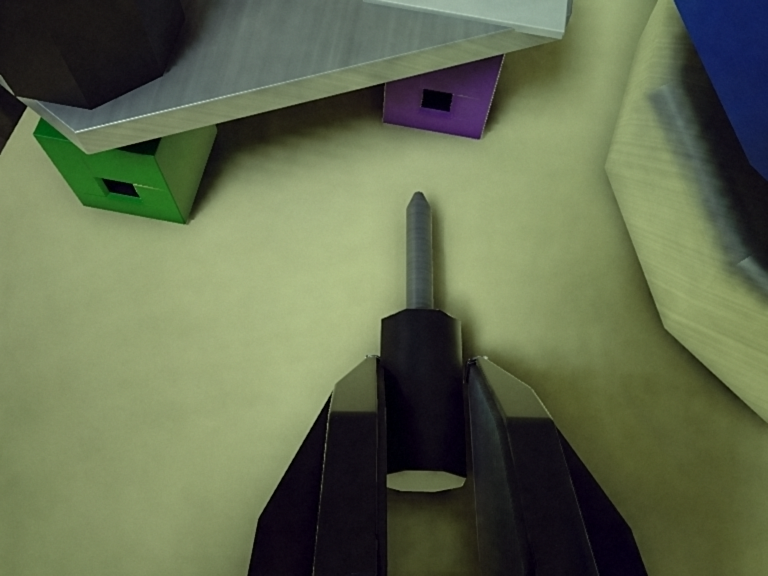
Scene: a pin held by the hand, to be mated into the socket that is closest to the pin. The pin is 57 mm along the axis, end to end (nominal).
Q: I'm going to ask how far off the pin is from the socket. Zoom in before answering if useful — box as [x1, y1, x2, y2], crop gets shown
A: [210, 20, 530, 340]
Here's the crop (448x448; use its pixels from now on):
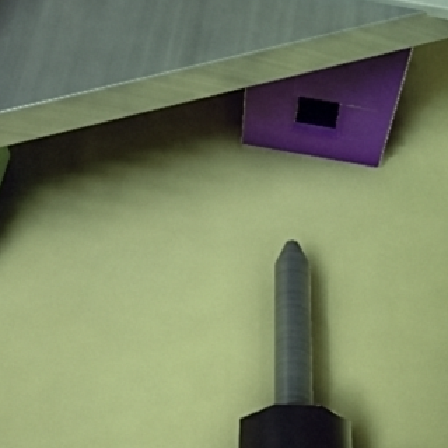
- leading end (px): (291, 242)
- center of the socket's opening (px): (316, 115)
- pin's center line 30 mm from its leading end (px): (293, 432)
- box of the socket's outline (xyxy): [295, 98, 339, 132]
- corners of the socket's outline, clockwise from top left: (297, 98), (339, 105), (335, 132), (295, 125)
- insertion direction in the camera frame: [0.19, -0.90, 0.39]
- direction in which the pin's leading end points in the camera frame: [0.02, -0.88, 0.48]
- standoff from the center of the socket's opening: 20.9 mm
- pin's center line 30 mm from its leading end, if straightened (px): (253, 437)
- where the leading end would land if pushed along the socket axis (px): (315, 125)

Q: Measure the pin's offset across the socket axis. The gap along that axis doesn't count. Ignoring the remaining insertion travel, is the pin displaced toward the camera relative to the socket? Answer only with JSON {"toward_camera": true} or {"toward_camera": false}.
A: {"toward_camera": false}

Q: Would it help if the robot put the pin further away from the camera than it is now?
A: No

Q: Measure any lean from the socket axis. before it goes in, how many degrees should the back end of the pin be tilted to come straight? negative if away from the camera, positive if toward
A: -6°

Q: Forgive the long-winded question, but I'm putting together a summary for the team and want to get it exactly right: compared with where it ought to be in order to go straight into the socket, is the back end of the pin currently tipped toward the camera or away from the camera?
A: Toward

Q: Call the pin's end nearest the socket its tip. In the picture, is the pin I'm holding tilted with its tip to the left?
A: Yes

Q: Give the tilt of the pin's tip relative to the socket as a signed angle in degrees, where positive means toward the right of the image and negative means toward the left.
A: -10°
